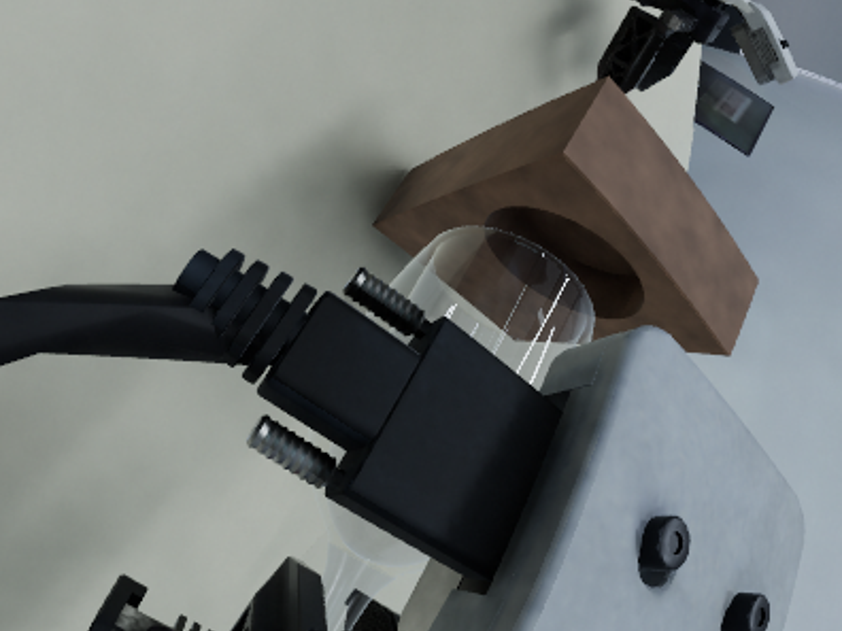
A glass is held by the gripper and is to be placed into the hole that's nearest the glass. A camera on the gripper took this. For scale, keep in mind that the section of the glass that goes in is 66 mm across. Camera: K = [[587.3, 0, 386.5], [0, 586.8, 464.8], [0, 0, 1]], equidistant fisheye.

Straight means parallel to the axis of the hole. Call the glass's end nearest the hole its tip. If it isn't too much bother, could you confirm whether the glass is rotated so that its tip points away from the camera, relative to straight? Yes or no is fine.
Yes
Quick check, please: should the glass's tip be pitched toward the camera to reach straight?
Yes
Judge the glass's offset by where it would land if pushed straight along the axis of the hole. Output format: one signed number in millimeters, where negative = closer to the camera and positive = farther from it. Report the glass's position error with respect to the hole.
-33.0
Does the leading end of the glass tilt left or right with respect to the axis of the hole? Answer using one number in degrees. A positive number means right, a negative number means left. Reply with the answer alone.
-2
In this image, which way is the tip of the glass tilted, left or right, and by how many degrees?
Left, 2 degrees
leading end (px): [509, 290]
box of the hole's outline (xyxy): [484, 206, 643, 319]
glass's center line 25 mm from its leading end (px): [476, 351]
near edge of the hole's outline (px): [586, 228]
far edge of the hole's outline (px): [543, 296]
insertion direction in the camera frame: [0.51, -0.86, 0.03]
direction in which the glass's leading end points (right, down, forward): [0.48, -0.85, 0.21]
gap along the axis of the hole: 34.3 mm
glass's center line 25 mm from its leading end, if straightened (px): [472, 354]
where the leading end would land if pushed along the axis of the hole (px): [554, 212]
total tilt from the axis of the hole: 10°
